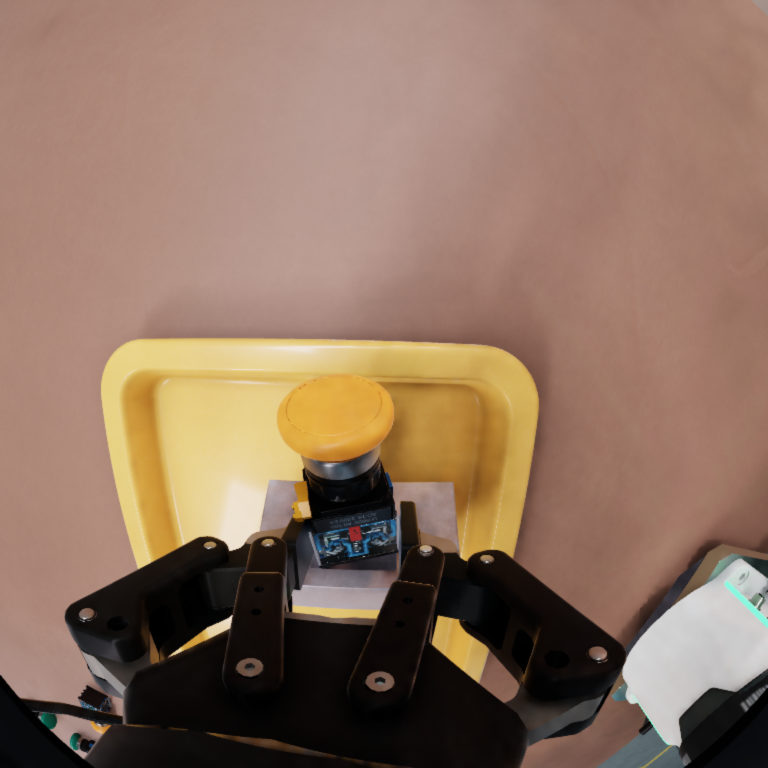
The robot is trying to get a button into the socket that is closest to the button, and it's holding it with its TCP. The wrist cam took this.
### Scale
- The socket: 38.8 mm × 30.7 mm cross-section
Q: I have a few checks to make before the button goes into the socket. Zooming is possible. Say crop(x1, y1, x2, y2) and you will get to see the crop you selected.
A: crop(240, 360, 510, 630)
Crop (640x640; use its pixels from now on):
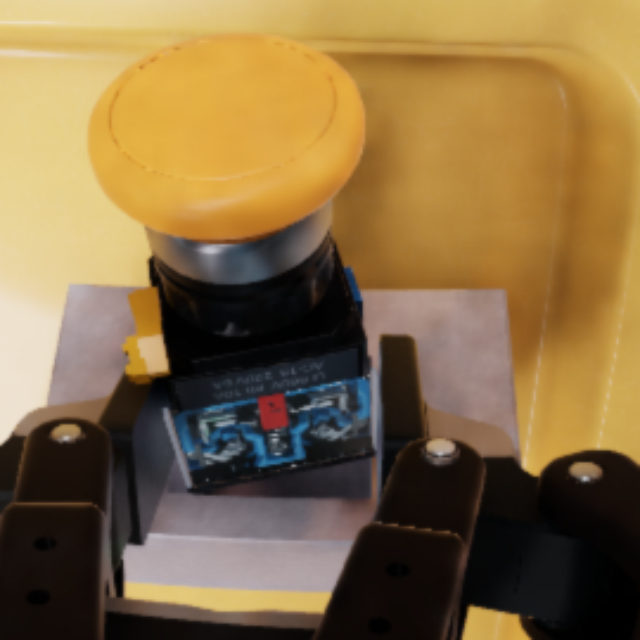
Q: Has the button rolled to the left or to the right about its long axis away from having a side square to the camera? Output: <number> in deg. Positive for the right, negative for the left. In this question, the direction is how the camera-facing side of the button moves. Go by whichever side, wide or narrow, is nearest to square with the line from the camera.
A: 2.6
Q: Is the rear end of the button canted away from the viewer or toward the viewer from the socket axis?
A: Away
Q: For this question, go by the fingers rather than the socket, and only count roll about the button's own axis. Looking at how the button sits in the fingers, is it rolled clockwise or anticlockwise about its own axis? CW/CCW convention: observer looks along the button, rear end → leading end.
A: Anticlockwise
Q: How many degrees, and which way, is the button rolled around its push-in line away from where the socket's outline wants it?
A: 14.3° counterclockwise.
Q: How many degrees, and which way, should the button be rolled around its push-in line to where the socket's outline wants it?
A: 14.3° clockwise.
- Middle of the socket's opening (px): (272, 424)
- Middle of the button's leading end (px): (271, 416)
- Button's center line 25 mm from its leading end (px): (257, 338)
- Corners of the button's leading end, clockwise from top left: (170, 376), (345, 343), (380, 455), (188, 494)
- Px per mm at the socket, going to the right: 5.1
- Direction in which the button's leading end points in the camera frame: [0.04, 0.82, 0.58]
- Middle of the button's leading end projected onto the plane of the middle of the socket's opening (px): (272, 422)
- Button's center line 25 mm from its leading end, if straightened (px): (259, 361)
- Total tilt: 10.8°
